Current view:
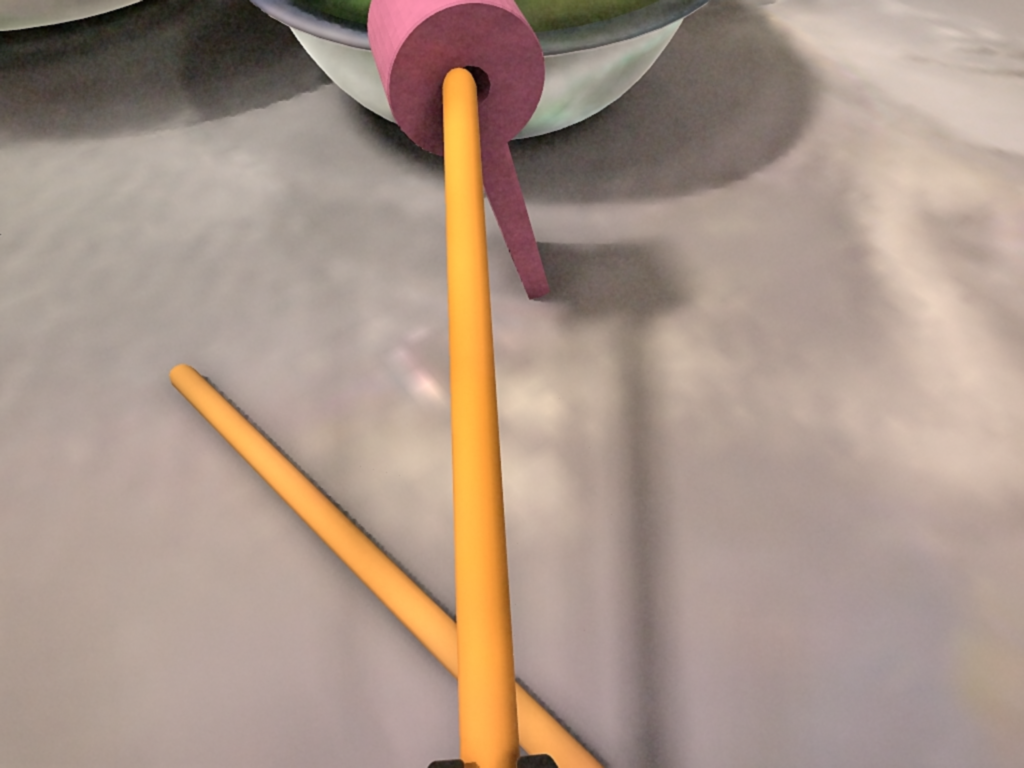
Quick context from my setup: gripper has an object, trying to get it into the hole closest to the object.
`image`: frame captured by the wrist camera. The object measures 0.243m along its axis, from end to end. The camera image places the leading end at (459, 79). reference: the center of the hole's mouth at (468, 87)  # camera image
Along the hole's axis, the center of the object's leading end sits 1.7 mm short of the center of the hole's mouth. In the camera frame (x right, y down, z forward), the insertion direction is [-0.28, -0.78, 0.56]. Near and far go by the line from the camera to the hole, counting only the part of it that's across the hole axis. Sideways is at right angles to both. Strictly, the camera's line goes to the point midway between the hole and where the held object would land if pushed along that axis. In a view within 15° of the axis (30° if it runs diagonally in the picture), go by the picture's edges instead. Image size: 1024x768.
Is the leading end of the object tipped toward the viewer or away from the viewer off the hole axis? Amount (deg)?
toward, 8°
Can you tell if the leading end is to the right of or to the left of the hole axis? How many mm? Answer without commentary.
left, 1.0 mm
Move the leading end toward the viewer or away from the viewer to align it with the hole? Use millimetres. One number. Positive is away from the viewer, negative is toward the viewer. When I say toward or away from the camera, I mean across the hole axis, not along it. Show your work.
Leading end at (459, 79), hole at (468, 87)
Gap along the axis ≈ 1.7 mm
Pushed straight in, it lands at (457, 74)
Its miss has a component of 17.3 px toward the viewer
Scale that way ≈ 4.72 px/mm
Offset = 17.3 / 4.72 = 3.7 mm
Final answer: 3.7
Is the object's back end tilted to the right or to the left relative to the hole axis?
left
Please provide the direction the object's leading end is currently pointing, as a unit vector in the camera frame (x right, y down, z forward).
[-0.07, -0.92, 0.40]
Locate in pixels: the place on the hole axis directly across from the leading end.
(470, 92)
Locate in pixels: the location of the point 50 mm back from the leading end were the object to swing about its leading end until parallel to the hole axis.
(536, 247)
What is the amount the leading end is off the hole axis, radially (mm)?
3.8 mm
